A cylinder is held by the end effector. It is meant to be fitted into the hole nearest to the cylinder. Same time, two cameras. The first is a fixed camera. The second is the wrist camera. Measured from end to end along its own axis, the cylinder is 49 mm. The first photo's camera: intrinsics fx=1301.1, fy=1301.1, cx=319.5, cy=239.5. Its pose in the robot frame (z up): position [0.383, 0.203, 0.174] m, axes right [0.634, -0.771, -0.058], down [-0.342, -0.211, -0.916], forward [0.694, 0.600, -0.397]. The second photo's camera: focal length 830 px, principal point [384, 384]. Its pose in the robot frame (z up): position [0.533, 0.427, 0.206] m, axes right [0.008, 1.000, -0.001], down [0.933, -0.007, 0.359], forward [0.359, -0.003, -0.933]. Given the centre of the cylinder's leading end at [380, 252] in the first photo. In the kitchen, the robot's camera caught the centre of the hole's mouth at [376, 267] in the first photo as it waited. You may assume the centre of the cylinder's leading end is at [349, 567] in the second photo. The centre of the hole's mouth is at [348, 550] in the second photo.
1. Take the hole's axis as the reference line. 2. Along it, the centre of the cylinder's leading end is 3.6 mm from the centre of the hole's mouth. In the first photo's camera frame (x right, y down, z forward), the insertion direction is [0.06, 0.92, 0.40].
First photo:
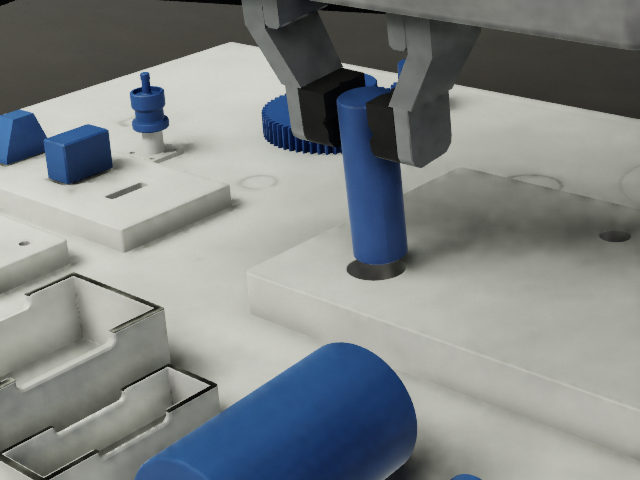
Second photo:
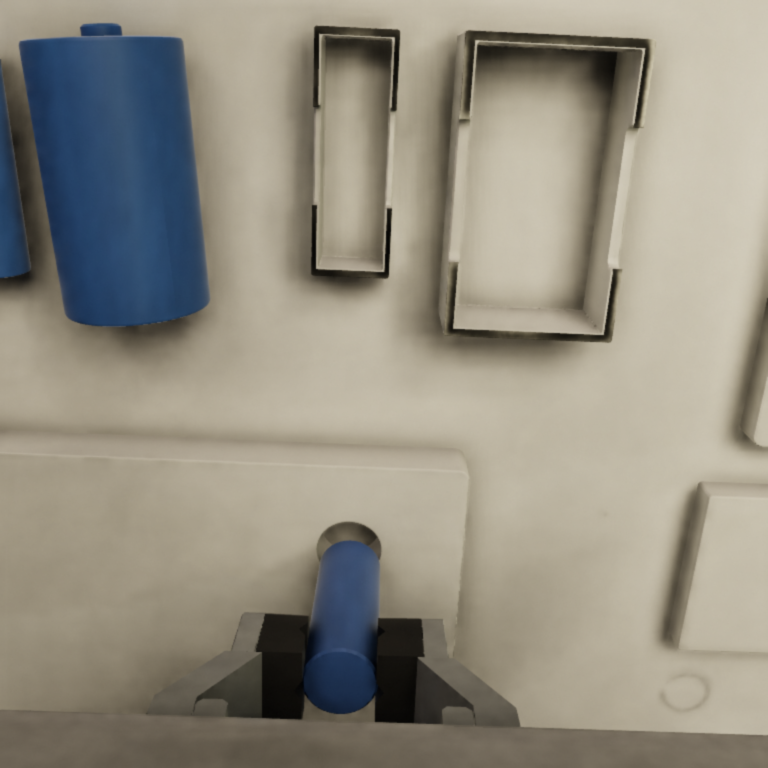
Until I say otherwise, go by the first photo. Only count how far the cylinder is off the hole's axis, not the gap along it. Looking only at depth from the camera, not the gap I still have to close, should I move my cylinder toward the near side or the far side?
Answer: Toward the near side.
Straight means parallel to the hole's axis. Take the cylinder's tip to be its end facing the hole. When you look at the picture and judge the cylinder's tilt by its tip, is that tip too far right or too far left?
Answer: The tip is too far right.
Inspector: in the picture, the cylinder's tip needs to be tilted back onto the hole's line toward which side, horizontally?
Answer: Left
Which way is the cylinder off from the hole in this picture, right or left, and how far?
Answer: Right, 1.4 mm
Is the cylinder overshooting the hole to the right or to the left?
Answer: right
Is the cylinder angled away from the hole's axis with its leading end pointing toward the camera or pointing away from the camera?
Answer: away
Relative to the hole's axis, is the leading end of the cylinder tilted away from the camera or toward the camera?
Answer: away
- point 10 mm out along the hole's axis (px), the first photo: [374, 235]
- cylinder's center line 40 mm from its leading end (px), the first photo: [367, 126]
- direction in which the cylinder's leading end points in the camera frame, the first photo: [0.11, 0.88, 0.46]
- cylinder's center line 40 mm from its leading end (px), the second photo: [342, 657]
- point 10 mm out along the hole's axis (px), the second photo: [347, 572]
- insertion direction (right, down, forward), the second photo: [0.00, -0.36, 0.93]
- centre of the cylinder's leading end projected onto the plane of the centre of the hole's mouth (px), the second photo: [350, 559]
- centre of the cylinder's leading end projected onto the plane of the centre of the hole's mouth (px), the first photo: [381, 263]
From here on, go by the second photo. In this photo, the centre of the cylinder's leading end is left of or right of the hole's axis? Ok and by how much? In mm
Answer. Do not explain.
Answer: right, 0.6 mm
